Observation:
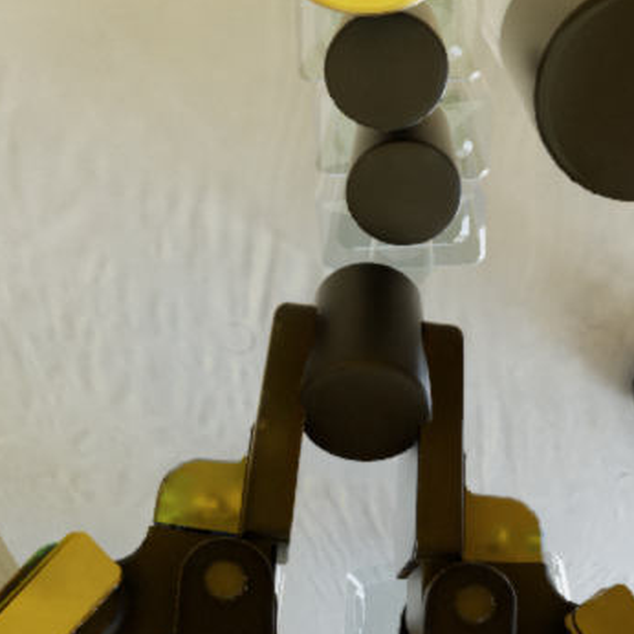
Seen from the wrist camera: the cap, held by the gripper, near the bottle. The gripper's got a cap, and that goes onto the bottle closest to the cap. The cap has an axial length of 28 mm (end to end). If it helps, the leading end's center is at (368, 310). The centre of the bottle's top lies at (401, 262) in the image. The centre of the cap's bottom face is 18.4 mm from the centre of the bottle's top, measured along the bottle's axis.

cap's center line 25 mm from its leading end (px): (364, 405)
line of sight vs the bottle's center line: 30 deg
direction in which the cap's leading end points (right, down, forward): [-0.04, -0.41, 0.91]
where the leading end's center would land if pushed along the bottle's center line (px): (371, 257)
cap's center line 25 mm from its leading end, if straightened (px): (362, 407)
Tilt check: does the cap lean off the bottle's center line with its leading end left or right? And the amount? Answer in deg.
left, 1 deg
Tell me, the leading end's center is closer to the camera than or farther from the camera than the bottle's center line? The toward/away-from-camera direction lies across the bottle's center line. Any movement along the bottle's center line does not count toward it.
closer
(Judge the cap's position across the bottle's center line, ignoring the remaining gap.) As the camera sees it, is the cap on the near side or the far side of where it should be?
the near side
